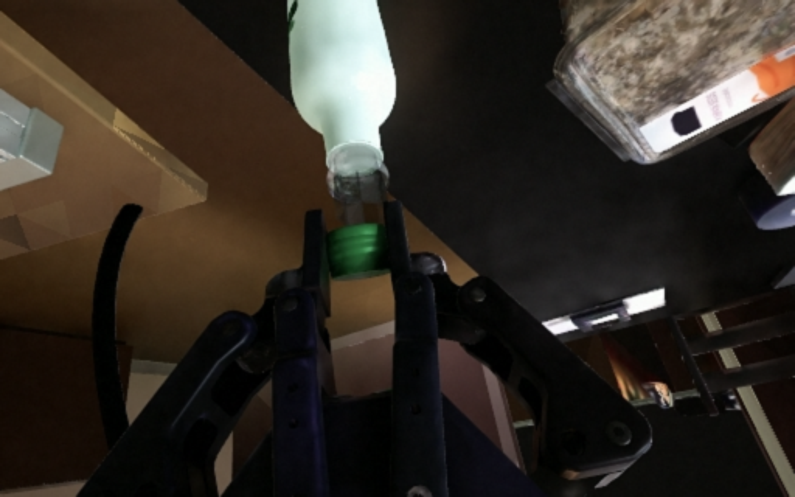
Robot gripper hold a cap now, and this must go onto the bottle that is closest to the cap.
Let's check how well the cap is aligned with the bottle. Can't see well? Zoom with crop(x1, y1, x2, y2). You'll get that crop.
crop(300, 140, 460, 300)
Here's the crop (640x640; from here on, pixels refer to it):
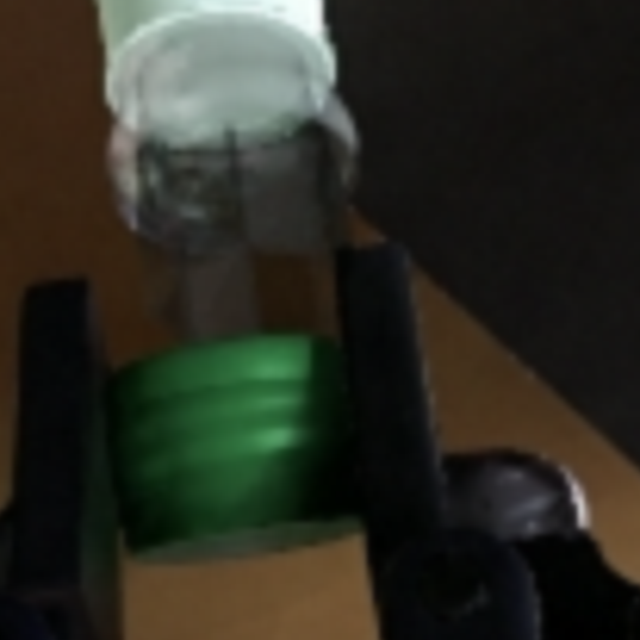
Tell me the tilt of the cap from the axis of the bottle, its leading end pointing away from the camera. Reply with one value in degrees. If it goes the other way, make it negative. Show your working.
If it were straight, the cap would be seen about 61° from end-on
It's seen about 78° from end-on
Its tail end leans 78 - 61 = 17° away from the camera, so its leading end points towards the camera
Answer: -17
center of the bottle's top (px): (253, 300)
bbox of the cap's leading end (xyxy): [100, 330, 359, 396]
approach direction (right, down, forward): [-0.16, -0.89, 0.44]
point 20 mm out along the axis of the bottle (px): (279, 482)
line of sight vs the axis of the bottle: 59°
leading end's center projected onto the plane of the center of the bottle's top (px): (223, 304)
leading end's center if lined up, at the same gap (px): (262, 361)
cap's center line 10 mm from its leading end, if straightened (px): (243, 457)
